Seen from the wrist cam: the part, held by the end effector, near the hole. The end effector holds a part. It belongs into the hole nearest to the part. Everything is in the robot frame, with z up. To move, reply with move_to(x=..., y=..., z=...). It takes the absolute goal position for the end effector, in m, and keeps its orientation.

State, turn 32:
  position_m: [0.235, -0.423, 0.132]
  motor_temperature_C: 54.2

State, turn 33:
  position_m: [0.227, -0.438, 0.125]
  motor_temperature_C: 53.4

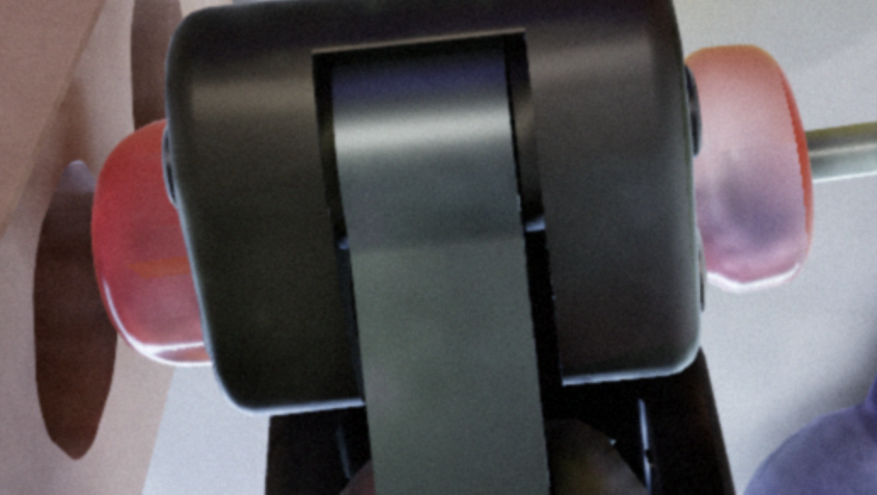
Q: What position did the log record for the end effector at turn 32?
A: [0.235, -0.423, 0.132]
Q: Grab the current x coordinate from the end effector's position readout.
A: 0.227
